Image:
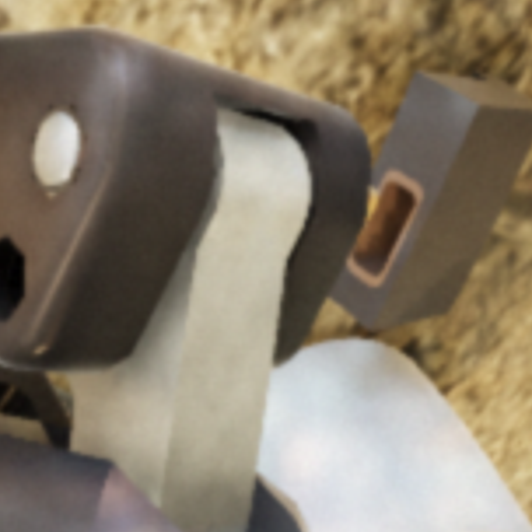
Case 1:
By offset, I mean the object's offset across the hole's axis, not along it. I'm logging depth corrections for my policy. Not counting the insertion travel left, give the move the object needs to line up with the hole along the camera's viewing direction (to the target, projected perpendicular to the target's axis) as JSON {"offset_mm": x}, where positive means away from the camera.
{"offset_mm": -3}

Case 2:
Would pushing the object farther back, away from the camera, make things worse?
Yes

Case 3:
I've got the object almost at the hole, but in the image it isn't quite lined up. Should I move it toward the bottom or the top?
bottom
